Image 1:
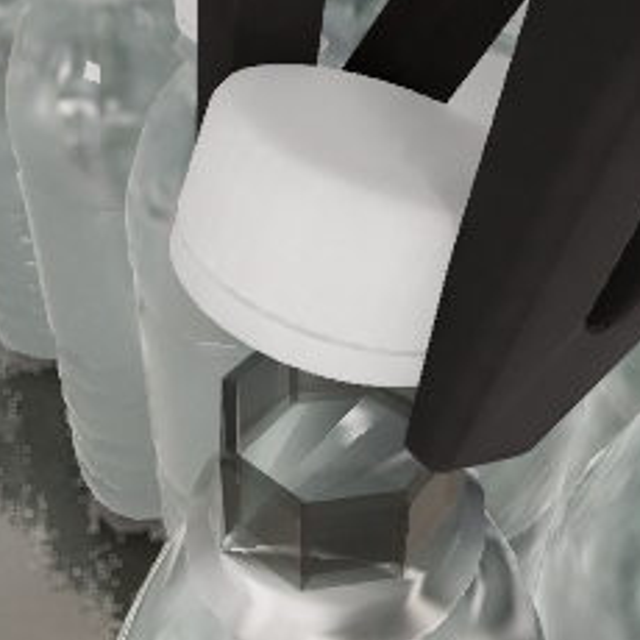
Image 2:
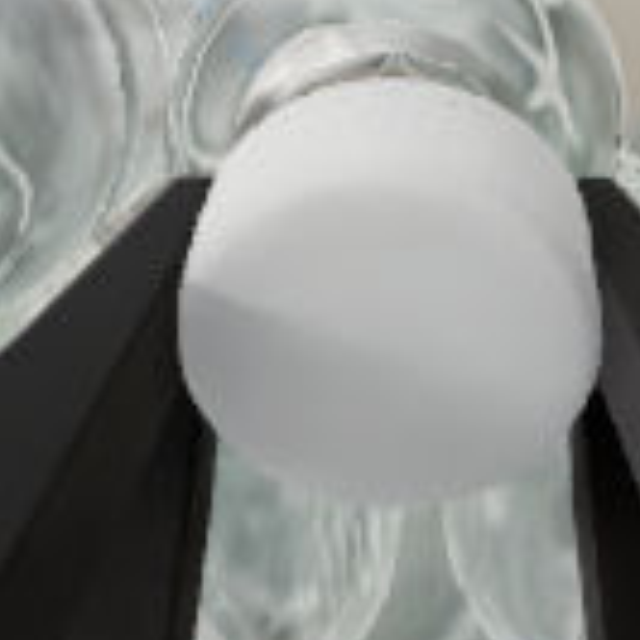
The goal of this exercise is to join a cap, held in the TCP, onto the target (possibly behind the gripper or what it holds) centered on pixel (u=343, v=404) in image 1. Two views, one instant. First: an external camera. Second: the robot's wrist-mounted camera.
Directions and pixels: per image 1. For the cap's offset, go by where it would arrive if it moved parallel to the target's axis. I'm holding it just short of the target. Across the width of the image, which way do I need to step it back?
To the right.

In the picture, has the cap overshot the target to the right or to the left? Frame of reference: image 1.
It has overshot to the left.

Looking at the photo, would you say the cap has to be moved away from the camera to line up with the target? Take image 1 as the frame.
No

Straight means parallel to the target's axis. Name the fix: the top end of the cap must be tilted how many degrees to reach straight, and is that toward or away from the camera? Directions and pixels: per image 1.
12 degrees toward the camera

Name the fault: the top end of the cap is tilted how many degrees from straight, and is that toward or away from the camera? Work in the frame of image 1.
12 degrees away from the camera

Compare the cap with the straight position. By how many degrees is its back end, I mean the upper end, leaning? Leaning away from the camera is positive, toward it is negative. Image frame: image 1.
+12°

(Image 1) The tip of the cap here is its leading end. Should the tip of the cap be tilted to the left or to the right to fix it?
The tip should be tilted to the right.
